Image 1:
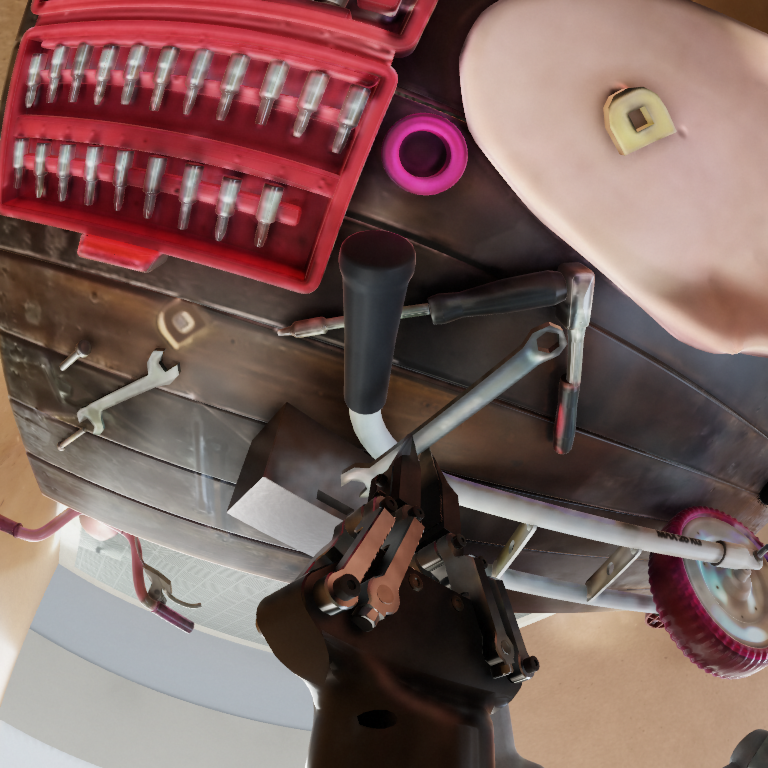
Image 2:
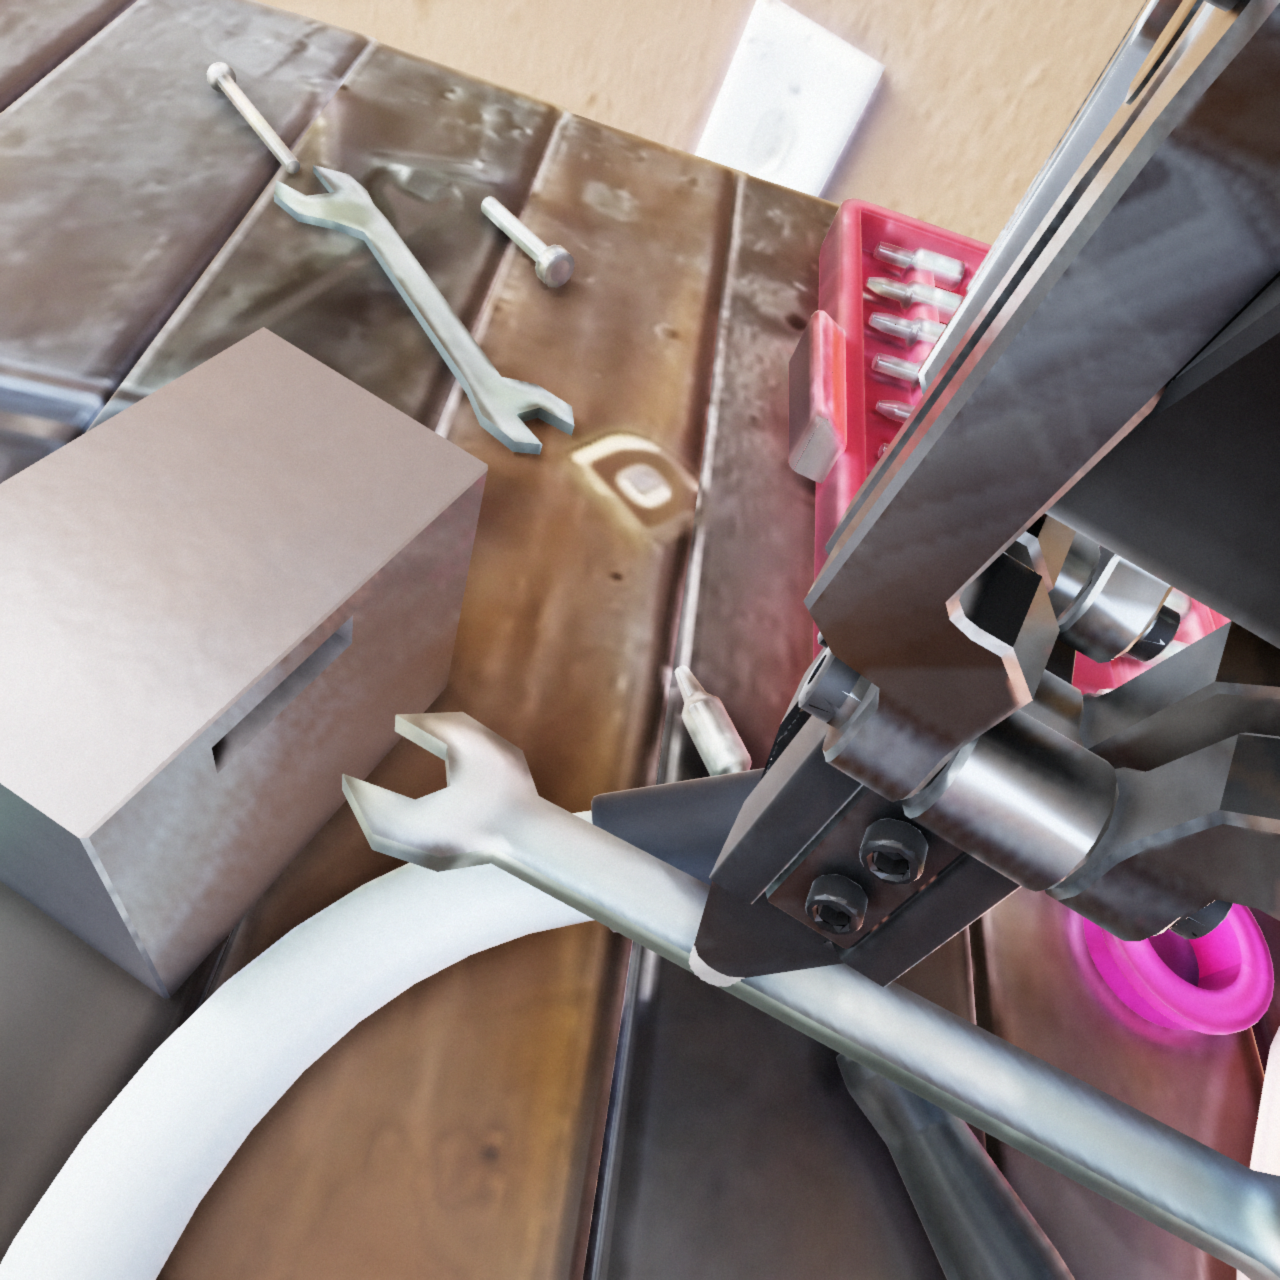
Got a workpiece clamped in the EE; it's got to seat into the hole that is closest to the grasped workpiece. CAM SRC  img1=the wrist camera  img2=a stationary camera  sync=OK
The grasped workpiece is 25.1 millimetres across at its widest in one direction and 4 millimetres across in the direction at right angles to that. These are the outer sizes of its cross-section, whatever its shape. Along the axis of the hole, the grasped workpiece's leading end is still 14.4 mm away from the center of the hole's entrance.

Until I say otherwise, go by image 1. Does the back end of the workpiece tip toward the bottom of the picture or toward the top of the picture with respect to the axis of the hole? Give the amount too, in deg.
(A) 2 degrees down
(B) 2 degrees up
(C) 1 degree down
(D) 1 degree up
A

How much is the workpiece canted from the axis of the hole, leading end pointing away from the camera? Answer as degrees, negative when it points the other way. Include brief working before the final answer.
If it were straight, the workpiece would be seen about 53° from end-on
It's seen about 46° from end-on
Its back end leans 53 - 46 = 7° nearer to the camera, so its leading end points further from the camera
Final answer: 7

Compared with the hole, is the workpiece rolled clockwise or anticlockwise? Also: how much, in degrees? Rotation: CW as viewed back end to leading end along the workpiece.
clockwise, 7 degrees

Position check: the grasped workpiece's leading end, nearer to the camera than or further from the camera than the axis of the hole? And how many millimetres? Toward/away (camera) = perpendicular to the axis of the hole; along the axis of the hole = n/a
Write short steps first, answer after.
Image 1: leading end at (350, 489), hole at (336, 504)
Image 2: leading end at (369, 749), hole at (288, 691)
Let g be the gap along the axis, d the offset away from image 1's camera, and s the offset downward in image 1
s ≈ -1.9 mm
In image 1 it looks 12.2 mm out along the axis: 0.76 g + 0.64 d = 12.2
In image 2 it looks 0.6 mm across the axis (down is positive): 0.85 d + 0.53 s = 0.6
Solving: g = 14.5 mm, d = 1.9 mm
Final answer: further, 1.9 mm
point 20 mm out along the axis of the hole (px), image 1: (356, 489)
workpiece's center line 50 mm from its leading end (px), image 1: (407, 450)
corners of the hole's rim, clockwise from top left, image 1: (317, 489), (354, 509), (353, 519), (316, 498)
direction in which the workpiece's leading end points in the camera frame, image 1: [-0.65, 0.58, 0.50]
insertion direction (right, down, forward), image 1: [-0.68, 0.62, 0.40]
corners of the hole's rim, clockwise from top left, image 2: (211, 747), (353, 614), (352, 643), (217, 773)
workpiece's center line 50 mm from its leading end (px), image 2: (669, 913)
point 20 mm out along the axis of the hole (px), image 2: (399, 764)
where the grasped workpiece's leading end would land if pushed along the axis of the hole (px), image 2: (291, 697)
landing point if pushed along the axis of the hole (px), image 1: (335, 500)

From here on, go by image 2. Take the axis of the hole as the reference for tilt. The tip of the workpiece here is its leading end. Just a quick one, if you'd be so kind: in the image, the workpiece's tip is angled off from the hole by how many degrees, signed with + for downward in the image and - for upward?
+4°

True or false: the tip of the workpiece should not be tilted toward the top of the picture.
False

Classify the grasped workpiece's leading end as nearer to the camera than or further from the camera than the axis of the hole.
further

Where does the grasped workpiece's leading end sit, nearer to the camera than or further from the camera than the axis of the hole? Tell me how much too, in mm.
further, 2.6 mm
